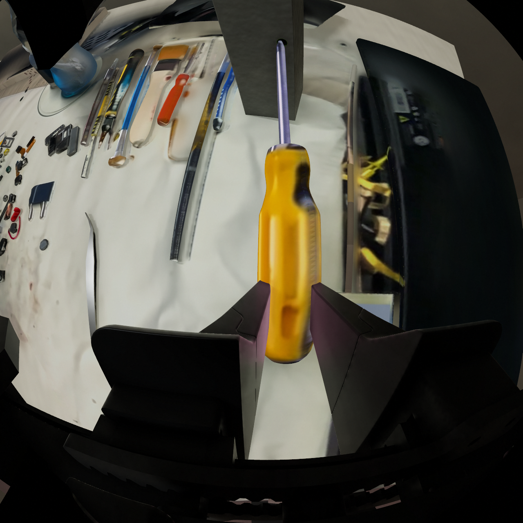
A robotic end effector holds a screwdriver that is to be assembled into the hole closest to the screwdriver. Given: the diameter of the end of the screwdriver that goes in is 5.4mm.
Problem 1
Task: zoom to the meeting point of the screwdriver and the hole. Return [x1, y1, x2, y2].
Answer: [210, 0, 310, 100]
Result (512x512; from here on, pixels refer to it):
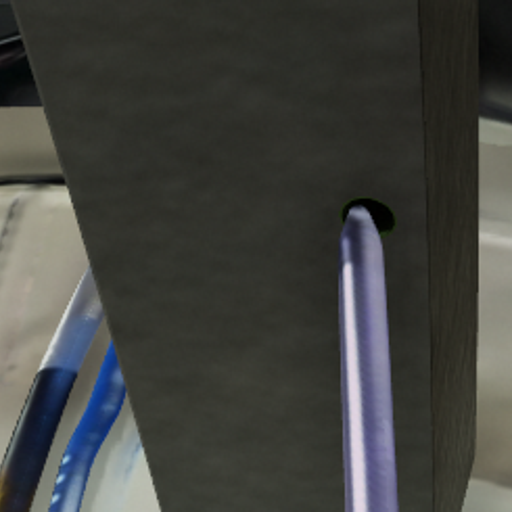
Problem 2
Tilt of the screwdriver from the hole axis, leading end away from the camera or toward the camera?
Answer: Toward
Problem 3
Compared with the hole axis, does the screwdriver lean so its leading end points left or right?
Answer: Left
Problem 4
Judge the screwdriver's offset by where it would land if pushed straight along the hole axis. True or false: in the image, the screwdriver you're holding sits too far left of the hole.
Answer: True
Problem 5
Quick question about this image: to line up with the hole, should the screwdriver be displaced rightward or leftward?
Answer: It should be displaced rightward.
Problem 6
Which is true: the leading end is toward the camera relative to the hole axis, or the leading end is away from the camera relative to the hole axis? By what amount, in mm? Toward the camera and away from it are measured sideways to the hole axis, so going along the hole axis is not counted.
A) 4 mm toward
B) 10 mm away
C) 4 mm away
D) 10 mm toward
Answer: A
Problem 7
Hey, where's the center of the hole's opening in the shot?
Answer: (368, 218)
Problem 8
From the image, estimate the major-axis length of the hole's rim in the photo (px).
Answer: 54 px
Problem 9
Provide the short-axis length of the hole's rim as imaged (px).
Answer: 38 px
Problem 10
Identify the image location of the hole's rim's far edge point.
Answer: (360, 236)
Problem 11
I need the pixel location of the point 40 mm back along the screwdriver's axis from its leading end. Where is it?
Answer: (369, 441)
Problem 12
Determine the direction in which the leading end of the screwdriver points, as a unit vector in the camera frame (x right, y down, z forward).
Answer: [0.00, -1.00, 0.00]
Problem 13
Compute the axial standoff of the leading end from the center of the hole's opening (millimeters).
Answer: 5 mm
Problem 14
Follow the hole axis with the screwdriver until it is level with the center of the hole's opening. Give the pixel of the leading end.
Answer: (367, 190)
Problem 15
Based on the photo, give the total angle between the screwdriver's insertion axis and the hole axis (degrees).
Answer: 14°
